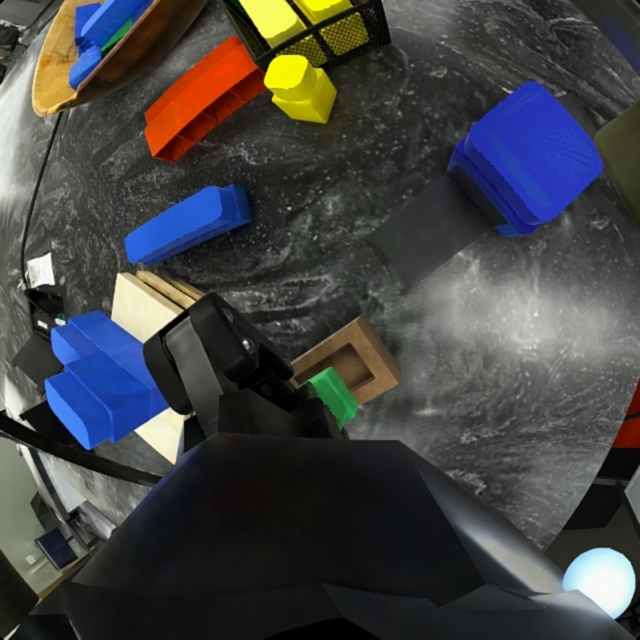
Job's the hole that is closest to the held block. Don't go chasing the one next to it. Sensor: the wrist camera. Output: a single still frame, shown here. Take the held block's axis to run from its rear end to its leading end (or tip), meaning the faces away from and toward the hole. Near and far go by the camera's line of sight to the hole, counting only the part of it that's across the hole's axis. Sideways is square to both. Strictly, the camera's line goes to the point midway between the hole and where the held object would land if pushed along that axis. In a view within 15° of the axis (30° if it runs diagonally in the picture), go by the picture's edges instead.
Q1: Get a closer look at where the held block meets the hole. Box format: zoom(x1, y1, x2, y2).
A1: zoom(200, 280, 410, 490)
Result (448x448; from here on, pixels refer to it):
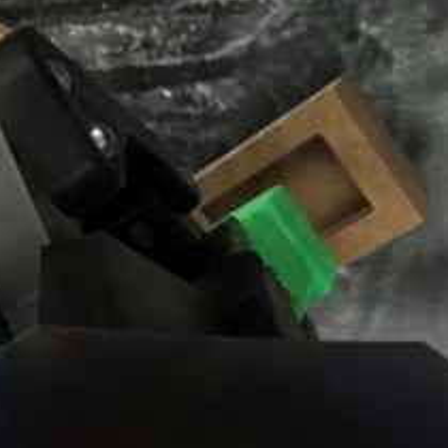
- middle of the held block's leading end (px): (228, 273)
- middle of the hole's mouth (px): (272, 216)
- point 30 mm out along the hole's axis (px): (244, 254)
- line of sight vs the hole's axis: 29.2°
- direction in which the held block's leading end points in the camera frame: [0.22, -0.15, 0.96]
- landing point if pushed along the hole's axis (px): (256, 235)
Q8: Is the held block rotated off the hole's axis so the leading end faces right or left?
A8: left
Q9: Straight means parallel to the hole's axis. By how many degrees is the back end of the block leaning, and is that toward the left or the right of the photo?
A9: 2.3°, toward the right.
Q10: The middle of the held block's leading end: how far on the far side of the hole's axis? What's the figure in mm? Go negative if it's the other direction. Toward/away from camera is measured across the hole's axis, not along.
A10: 9.9
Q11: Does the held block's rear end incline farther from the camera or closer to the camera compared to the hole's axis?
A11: closer
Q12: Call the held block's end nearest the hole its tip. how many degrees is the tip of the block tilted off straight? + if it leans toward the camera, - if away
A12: -6.2°
